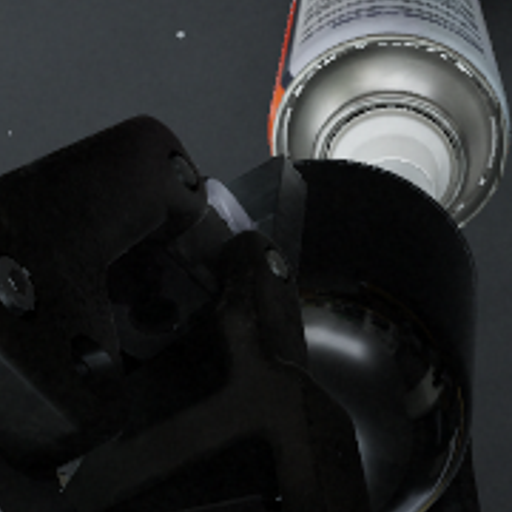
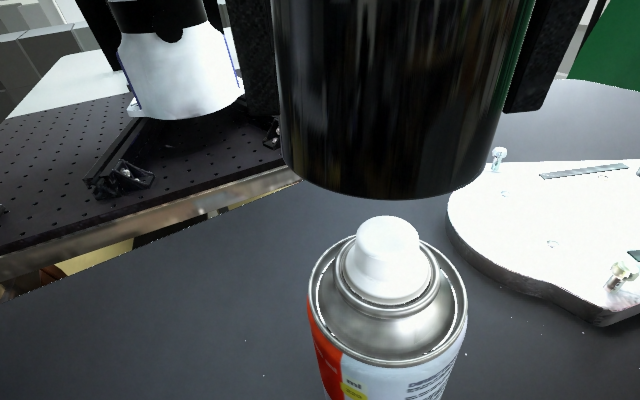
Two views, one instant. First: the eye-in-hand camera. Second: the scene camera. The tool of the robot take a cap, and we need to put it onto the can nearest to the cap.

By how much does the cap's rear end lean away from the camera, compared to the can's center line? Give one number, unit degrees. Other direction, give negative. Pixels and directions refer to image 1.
-2

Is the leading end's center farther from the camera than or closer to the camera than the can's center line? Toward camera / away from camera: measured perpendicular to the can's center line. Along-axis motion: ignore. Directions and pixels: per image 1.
Farther

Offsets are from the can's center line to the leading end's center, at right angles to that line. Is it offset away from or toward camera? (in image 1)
Away

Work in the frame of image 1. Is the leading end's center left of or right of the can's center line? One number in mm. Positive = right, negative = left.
-11

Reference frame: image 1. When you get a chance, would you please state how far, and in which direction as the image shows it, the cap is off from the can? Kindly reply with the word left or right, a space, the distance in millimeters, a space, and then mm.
left 11 mm

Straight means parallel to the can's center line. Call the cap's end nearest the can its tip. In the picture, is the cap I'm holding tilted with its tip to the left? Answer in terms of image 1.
No
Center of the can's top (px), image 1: [391, 199]
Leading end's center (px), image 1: [332, 291]
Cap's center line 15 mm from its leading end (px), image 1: [322, 336]
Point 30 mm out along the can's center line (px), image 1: [394, 280]
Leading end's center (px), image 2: [379, 143]
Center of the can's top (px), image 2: [387, 234]
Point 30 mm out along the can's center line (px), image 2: [392, 138]
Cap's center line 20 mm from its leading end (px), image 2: [386, 65]
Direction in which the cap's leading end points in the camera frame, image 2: [0.02, 0.81, 0.59]
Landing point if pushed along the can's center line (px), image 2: [377, 204]
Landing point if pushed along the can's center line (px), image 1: [335, 233]

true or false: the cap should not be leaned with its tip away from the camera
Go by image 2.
false
